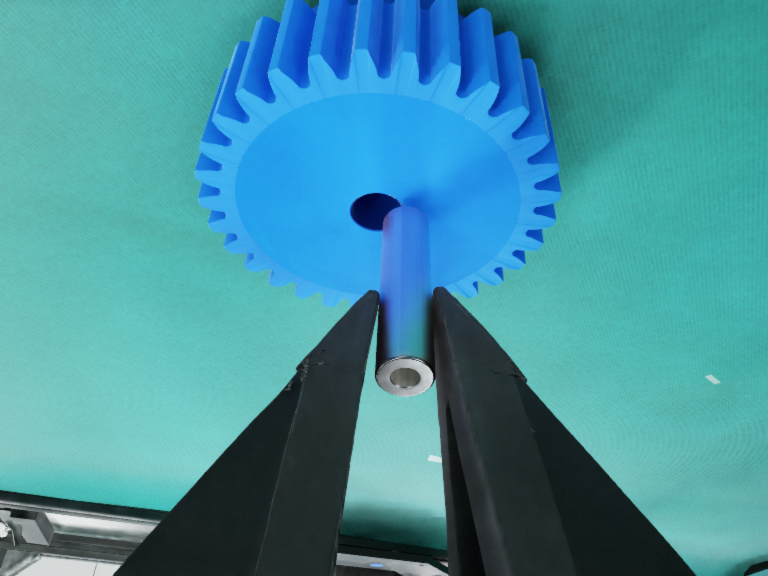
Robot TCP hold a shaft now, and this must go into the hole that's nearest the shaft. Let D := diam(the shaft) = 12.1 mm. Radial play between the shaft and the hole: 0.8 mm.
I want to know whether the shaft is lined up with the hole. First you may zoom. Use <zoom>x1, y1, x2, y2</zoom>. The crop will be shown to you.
<zoom>300, 140, 580, 420</zoom>
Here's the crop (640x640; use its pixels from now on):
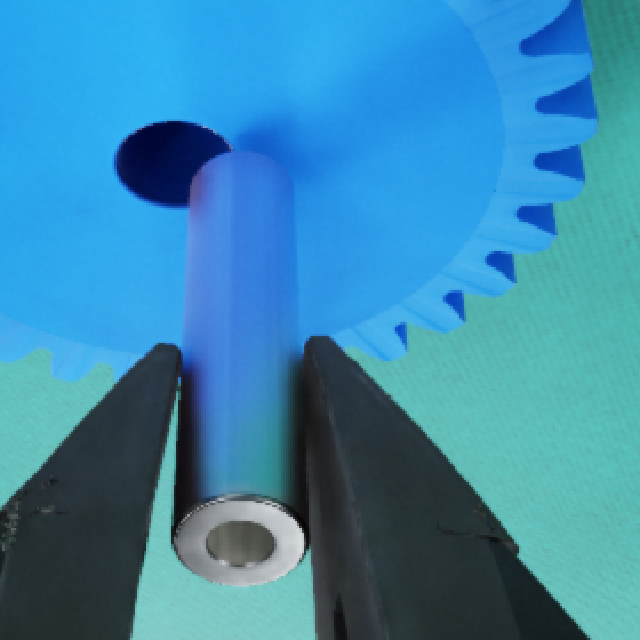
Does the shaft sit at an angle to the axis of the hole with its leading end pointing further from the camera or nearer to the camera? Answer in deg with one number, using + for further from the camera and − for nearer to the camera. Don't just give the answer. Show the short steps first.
If it were straight, the shaft would be seen about 47° from end-on
It's seen about 35° from end-on
Its back end leans 47 - 35 = 12° nearer to the camera, so its leading end points further from the camera
So: 12
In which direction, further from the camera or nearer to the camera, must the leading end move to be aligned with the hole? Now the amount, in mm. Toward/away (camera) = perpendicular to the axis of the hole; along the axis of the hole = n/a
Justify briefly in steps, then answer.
Leading end at [242, 193], hole at [176, 166]
Gap along the axis ≈ 5.7 mm
Pushed straight in, it lands at [242, 157]
Its miss has a component of 11.9 px nearer to the camera
Scale that way ≈ 5.91 px/mm
Offset = 11.9 / 5.91 = 2.0 mm
So: further, 2.0 mm
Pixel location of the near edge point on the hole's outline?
[177, 124]
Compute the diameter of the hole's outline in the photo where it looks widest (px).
117 px
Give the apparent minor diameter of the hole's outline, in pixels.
81 px
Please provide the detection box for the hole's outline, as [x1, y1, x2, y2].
[118, 124, 235, 206]
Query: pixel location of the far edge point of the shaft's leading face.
[239, 235]
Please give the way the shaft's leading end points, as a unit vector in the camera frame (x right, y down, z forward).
[0.03, -0.65, 0.76]
